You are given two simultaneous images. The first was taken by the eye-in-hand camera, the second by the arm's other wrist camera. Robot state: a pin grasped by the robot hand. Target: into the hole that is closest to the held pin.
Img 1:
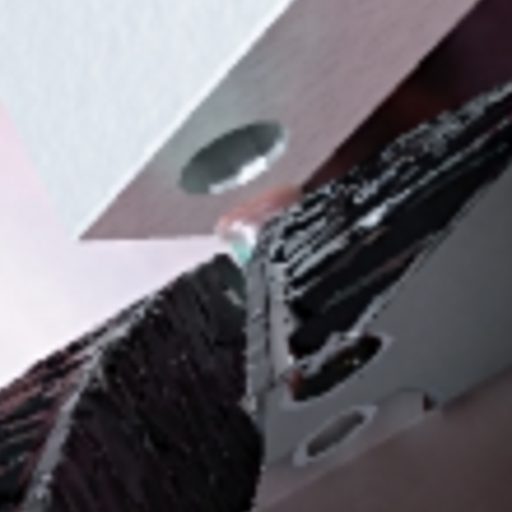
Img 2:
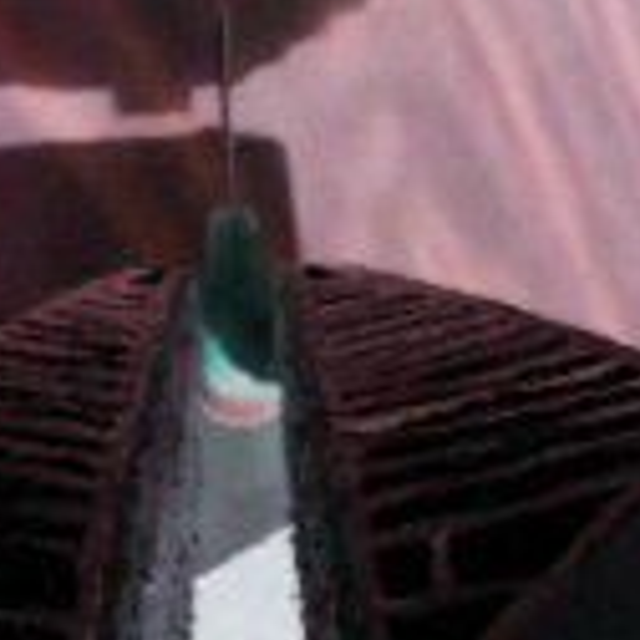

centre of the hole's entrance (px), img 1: (234, 158)
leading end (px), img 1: (255, 207)
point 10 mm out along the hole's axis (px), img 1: (295, 271)
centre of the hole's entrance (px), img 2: (236, 441)
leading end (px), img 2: (243, 391)
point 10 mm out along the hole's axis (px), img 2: (229, 384)
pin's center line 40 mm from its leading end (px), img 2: (217, 10)
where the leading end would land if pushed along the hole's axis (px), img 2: (245, 407)
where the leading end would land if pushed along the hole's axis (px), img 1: (238, 176)

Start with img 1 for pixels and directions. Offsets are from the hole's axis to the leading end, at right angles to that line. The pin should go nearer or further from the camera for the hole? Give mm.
Nearer, 3.0 mm.

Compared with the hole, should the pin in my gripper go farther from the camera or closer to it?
It should go closer to the camera.

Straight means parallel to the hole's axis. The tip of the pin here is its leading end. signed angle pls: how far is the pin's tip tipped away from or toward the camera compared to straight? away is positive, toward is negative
-12°

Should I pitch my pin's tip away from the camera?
Yes.
